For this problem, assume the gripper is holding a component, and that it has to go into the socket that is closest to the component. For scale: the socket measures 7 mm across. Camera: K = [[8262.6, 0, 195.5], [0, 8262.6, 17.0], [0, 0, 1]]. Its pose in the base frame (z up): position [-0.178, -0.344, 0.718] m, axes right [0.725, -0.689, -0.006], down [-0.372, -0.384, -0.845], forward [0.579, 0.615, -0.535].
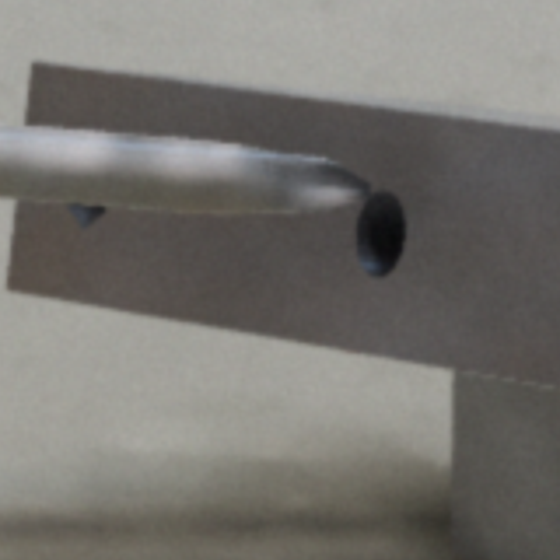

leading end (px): (369, 190)
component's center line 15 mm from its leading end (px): (207, 177)
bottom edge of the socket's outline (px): (376, 278)
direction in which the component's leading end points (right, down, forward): [0.85, 0.08, 0.51]
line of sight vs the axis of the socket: 56 degrees
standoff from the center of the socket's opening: 2.7 mm
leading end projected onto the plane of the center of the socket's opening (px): (397, 193)
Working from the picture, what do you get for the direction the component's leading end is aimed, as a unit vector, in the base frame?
[0.89, -0.30, -0.35]
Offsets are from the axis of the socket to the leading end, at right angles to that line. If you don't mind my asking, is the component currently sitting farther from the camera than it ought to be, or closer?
closer
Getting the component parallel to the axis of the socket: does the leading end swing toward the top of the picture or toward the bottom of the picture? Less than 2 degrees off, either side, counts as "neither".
neither
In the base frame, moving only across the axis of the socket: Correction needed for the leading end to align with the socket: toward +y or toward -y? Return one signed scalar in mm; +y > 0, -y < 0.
+0.6
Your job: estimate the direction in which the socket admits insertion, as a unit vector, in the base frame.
[0.88, -0.28, -0.37]
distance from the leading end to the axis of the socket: 3.8 mm
